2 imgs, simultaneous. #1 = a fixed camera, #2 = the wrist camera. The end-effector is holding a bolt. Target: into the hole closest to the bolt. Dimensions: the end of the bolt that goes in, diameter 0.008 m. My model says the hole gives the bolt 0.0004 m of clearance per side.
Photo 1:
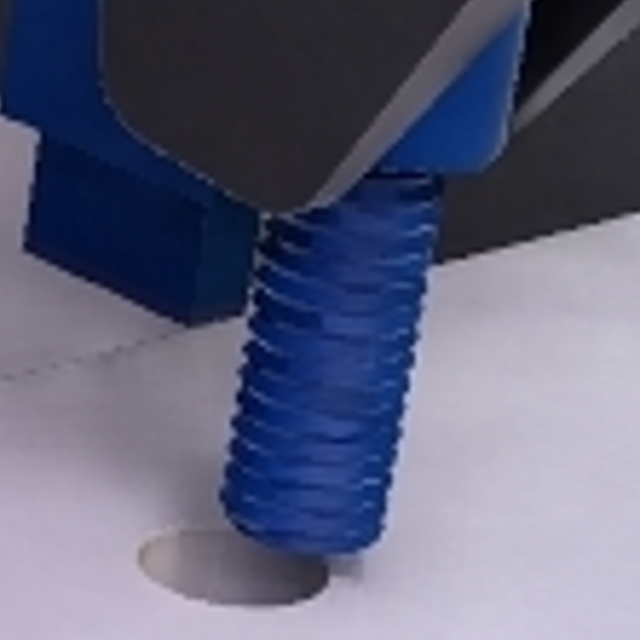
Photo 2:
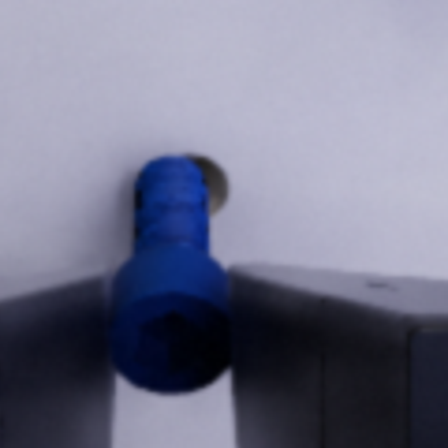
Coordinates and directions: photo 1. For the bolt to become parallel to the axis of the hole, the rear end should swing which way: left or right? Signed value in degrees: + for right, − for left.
0
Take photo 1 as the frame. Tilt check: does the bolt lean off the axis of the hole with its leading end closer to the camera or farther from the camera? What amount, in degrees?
1 degree farther
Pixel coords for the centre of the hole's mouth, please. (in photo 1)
(234, 563)
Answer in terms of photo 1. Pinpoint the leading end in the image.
(301, 518)
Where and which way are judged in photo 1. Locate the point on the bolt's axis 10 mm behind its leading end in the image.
(333, 332)
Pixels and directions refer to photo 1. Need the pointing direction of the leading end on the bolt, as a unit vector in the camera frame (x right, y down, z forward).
[-0.24, 0.92, 0.31]
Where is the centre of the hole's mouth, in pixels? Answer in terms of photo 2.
(188, 189)
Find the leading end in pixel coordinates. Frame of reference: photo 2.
(170, 186)
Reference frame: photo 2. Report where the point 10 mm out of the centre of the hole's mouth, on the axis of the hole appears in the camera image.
(188, 238)
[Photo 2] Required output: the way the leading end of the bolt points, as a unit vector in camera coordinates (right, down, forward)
[0.02, -0.47, 0.88]
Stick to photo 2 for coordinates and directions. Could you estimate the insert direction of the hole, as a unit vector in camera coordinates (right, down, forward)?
[0.03, -0.47, 0.88]
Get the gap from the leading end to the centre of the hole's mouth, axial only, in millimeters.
2.6
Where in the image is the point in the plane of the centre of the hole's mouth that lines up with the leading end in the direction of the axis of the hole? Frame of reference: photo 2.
(171, 173)
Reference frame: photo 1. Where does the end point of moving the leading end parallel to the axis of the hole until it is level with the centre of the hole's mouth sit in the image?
(292, 566)
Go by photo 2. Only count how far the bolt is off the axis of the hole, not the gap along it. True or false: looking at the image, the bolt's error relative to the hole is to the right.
False
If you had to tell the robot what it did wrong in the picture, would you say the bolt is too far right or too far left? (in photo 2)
I'd say it's too far left.
